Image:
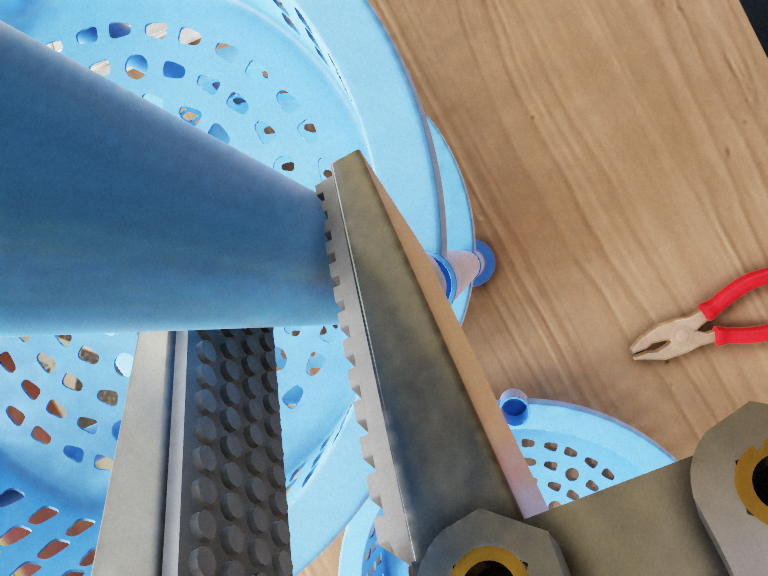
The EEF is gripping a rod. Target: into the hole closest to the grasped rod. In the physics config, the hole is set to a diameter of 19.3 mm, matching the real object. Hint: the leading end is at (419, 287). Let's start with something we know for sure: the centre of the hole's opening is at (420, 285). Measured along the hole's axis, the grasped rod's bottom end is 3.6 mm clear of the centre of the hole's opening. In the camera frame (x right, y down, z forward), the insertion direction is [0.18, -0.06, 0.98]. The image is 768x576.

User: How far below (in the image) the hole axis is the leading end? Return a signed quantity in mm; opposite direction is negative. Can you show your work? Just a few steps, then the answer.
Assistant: Leading end at (419, 287), hole at (420, 285)
Gap along the axis ≈ 3.6 mm
Pushed straight in, it lands at (420, 286)
Its miss has a component of 1.3 px down in the image
Scale that way ≈ 3.16 px/mm
Offset = 1.3 / 3.16 = 0.4 mm
Final answer: +0.4
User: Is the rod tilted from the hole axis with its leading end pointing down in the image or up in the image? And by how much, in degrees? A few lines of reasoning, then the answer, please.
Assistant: Leading end at (419, 287)
50 mm back along its center line: (377, 277)
If it were straight, that would be at (391, 300)
The difference has a component of 22.4 px up in the image
At about 4.27 px/mm, that's 22.4 / 4.27 = 5.2 mm
Its tail end leans asin(5.2 / 50) = 6° that way, so its leading end points down in the image
Final answer: down, 6 degrees
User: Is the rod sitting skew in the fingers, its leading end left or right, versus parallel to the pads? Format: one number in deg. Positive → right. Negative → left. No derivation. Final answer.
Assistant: 0
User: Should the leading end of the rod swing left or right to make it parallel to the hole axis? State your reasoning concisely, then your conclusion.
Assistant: Leading end at (419, 287)
50 mm back along its center line: (377, 277)
If it were straight, that would be at (391, 300)
The difference has a component of 15.0 px left
At about 4.21 px/mm, that's 15.0 / 4.21 = 3.6 mm
Its tail end leans asin(3.6 / 50) = 4° that way, so its leading end points right
Final answer: left
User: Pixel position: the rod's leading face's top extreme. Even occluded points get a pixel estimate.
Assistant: (420, 259)
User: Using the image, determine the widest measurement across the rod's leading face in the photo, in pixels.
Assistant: 56 px
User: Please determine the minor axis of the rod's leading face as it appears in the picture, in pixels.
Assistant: 54 px
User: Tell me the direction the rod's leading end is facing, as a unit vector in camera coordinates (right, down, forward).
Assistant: [0.25, 0.05, 0.97]
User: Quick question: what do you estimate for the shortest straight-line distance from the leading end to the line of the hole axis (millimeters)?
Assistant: 0.4 mm
